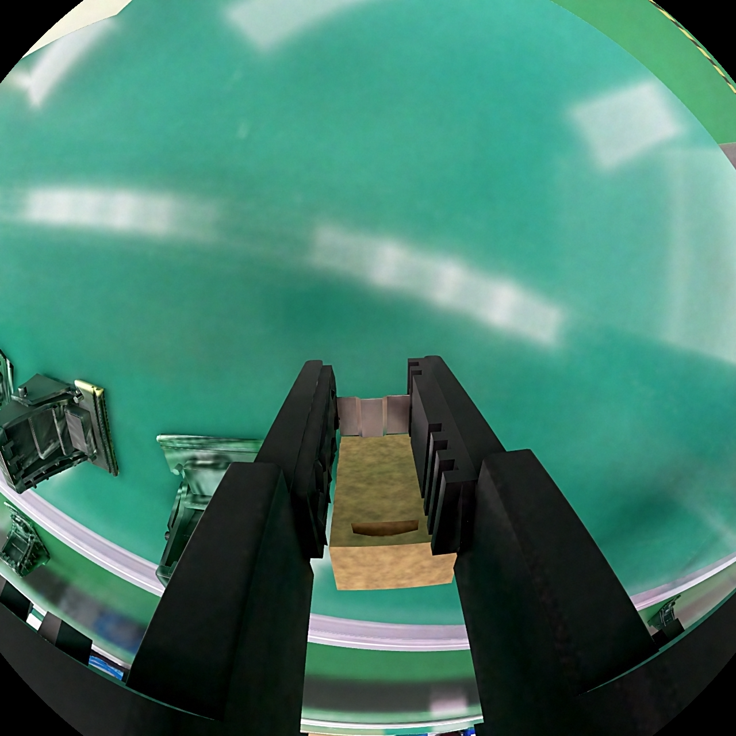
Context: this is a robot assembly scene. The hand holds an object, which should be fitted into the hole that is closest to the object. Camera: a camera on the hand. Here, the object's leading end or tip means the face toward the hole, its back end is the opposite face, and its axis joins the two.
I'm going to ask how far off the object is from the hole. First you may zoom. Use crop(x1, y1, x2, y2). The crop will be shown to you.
crop(280, 360, 490, 570)
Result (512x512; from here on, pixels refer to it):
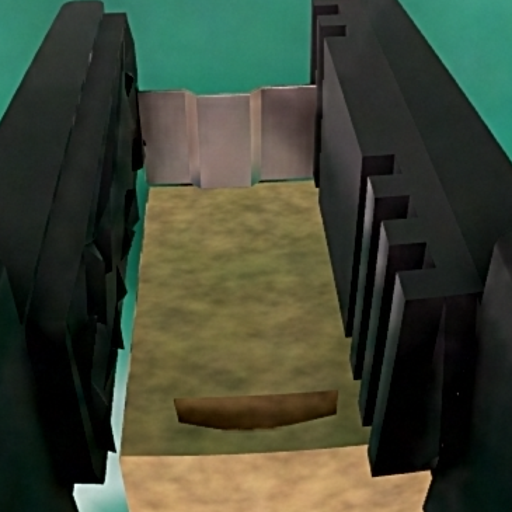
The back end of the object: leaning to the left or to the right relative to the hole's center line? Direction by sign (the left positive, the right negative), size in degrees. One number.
0
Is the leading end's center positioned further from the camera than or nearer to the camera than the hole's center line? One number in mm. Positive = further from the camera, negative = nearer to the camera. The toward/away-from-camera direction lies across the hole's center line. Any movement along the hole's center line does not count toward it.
-0.2
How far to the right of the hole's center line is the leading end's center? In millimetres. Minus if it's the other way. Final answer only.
-1.9
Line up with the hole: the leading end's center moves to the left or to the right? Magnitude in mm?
1.9 mm right
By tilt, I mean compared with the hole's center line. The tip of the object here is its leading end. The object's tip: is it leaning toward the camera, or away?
away
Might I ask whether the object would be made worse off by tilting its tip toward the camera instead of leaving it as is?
No
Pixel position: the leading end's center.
(233, 177)
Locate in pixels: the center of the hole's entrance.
(257, 412)
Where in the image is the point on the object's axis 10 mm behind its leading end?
(231, 87)
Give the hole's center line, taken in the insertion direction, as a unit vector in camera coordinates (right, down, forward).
[0.04, 0.94, 0.34]
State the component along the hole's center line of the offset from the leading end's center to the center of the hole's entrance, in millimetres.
33.1
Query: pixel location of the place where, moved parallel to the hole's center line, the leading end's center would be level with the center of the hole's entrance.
(240, 413)
